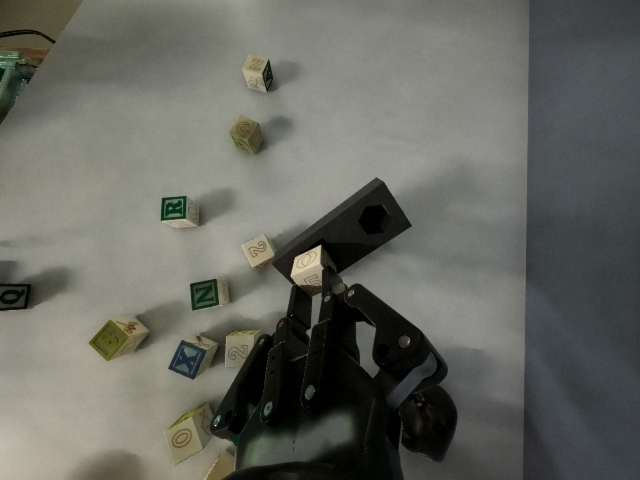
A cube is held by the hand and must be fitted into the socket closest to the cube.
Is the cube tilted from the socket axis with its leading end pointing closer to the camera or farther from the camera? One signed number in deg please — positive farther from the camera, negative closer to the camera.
-5
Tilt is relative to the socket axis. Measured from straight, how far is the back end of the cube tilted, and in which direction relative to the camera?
5°, away from the camera
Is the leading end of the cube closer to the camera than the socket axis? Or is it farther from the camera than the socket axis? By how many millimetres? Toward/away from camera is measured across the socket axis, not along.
2.1 mm farther
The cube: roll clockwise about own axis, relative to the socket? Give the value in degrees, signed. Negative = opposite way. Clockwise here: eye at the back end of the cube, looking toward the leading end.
8
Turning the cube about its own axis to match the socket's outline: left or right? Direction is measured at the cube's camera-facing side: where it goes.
Left
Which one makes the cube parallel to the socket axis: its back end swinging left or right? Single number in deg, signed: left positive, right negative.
-3
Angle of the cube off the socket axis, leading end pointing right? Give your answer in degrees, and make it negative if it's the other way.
3
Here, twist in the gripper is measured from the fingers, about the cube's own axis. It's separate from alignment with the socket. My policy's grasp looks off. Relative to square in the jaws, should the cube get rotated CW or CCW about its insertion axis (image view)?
CCW
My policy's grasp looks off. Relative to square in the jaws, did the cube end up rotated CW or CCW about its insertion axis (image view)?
CW
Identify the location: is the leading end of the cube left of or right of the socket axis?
Left
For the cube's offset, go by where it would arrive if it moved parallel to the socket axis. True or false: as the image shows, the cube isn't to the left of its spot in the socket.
False
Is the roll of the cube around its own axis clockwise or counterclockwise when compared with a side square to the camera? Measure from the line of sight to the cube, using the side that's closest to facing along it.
Counterclockwise
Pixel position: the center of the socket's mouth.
[319, 258]
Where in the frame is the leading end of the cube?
[315, 261]
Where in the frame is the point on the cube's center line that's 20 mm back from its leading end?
[314, 274]
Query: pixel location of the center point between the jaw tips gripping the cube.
[317, 282]
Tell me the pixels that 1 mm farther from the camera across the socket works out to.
0.9
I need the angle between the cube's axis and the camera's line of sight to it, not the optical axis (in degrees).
35
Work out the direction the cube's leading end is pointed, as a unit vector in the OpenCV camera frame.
[0.04, -0.49, 0.87]
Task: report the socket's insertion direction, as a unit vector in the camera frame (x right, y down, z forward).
[-0.01, -0.41, 0.91]
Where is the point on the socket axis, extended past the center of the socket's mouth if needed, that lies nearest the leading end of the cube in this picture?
[319, 260]
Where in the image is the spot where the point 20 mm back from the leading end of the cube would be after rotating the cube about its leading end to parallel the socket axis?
[315, 272]
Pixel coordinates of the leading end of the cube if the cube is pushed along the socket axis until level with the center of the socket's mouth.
[315, 260]
